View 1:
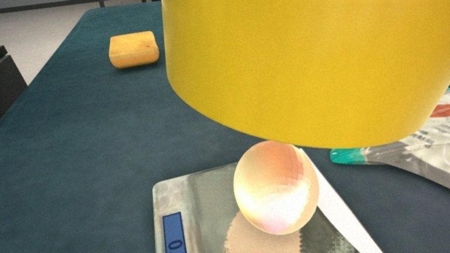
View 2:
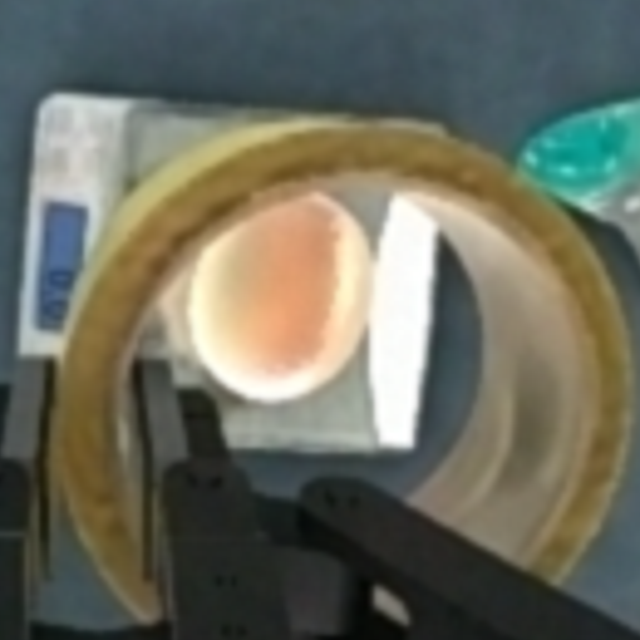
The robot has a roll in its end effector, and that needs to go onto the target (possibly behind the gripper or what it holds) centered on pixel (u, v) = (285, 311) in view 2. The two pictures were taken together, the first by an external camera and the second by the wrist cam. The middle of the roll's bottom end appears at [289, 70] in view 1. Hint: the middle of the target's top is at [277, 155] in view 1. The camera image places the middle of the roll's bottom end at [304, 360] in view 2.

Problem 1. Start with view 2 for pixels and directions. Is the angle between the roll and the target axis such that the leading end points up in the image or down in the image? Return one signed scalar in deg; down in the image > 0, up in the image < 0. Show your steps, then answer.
Leading end at [304, 360]
50 mm back along its center line: [359, 424]
If it were straight, that would be at [325, 414]
The difference has a component of 10.6 px down in the image
At about 5.67 px/mm, that's 10.6 / 5.67 = 1.9 mm
Its tail end leans asin(1.9 / 50) = 2° that way, so its leading end points up in the image
So: -2
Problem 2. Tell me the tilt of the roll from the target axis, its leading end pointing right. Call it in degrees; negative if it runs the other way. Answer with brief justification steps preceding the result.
Leading end at [304, 360]
50 mm back along its center line: [359, 424]
If it were straight, that would be at [325, 414]
The difference has a component of 34.7 px right
At about 5.87 px/mm, that's 34.7 / 5.87 = 5.9 mm
Its tail end leans asin(5.9 / 50) = 7° that way, so its leading end points left
So: -7
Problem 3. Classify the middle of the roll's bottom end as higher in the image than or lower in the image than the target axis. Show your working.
Leading end at [304, 360], target at [285, 311]
Gap along the axis ≈ 50.7 mm
Pushed straight on, it lands at [290, 323]
Its miss has a component of 12.7 px down in the image
Scale that way ≈ 3.83 px/mm
Offset = 12.7 / 3.83 = 3.3 mm
So: lower
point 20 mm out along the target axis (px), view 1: [279, 125]
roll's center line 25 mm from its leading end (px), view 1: [303, 7]
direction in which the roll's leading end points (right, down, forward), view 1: [-0.06, 0.81, 0.58]
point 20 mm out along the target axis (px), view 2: [289, 323]
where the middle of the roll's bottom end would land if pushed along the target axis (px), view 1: [282, 158]
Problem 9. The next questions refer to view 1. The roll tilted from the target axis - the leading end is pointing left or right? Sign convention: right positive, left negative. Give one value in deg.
-7
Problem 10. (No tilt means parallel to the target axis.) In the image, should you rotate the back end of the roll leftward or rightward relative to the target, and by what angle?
Leftward, 7°
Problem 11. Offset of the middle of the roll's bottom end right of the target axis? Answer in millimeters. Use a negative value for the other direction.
2.9
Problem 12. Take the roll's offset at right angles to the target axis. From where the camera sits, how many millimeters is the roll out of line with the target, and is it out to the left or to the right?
2.9 mm, to the right
